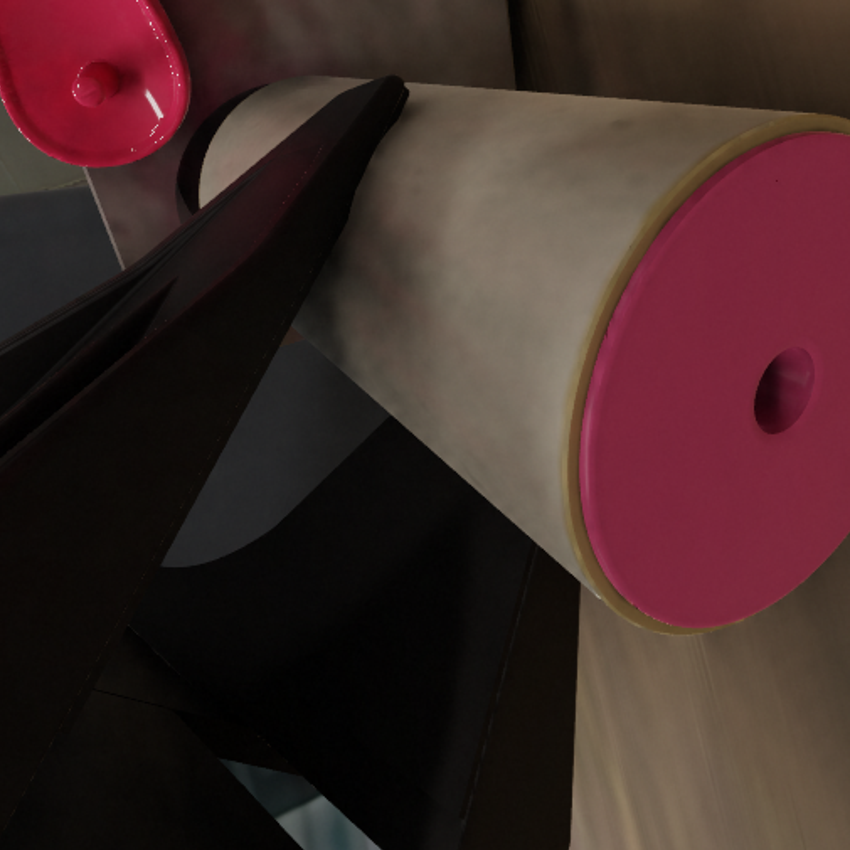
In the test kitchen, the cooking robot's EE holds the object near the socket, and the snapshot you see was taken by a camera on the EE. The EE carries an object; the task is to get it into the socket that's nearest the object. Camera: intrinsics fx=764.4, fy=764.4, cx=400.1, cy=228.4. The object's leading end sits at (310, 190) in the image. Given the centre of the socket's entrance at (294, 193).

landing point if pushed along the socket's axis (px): (305, 178)
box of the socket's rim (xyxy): [175, 80, 403, 293]
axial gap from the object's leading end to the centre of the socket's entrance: 6 mm
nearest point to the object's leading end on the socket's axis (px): (299, 205)
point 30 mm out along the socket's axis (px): (320, 260)
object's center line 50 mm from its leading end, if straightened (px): (371, 325)
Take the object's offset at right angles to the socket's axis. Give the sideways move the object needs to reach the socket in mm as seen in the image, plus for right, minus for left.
-3 mm
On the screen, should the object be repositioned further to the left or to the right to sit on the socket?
It should be repositioned further to the left.
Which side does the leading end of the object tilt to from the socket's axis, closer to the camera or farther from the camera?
farther
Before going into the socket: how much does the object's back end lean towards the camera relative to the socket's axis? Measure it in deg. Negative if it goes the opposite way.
6
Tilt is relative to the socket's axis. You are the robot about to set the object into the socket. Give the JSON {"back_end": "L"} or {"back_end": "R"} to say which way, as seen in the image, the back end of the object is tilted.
{"back_end": "R"}
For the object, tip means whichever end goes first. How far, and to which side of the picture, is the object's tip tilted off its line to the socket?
16° to the left
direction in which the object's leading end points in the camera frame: [-0.47, -0.20, 0.86]
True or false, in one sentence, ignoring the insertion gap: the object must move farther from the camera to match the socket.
True, it must move farther from the camera.
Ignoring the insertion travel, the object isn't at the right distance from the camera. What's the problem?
It's too close to the camera.
